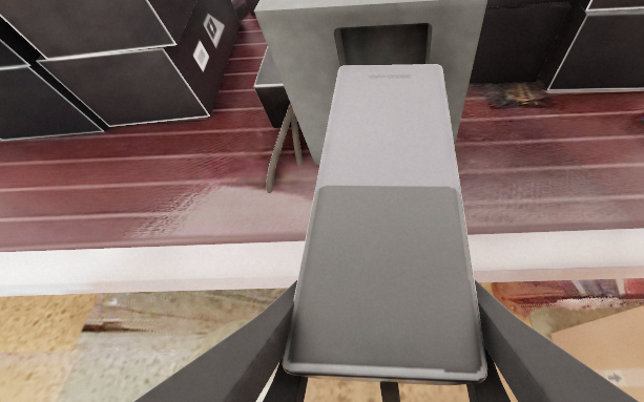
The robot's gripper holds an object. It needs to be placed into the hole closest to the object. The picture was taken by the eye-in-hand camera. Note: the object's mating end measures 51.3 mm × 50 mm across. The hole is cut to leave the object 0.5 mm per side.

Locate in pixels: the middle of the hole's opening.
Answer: (384, 68)
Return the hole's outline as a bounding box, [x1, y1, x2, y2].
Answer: [332, 22, 432, 103]
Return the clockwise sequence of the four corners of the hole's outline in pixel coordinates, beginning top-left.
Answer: (332, 28), (432, 22), (426, 100), (347, 103)
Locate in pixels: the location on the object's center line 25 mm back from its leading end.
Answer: (389, 135)
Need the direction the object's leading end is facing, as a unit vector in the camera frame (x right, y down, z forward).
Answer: [0.04, -0.82, 0.58]
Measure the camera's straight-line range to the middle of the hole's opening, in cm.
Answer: 18.7 cm
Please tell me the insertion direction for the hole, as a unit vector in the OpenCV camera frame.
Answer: [0.03, -0.83, 0.56]
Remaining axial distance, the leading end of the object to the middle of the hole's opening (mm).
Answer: 25 mm
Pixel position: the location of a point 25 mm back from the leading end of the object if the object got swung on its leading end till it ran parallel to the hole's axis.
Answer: (390, 136)
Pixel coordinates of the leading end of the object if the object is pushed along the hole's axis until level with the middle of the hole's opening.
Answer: (390, 74)
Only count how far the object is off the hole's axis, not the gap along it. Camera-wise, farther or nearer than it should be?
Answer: Farther
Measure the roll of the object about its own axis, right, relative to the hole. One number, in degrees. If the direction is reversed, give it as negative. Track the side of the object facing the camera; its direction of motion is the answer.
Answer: 1.6
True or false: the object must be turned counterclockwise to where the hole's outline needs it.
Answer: True
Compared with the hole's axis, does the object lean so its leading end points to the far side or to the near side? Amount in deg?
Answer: 1.2° to the far side
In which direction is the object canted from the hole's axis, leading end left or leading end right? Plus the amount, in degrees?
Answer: 0.7° right
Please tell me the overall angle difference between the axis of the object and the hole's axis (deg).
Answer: 1.4
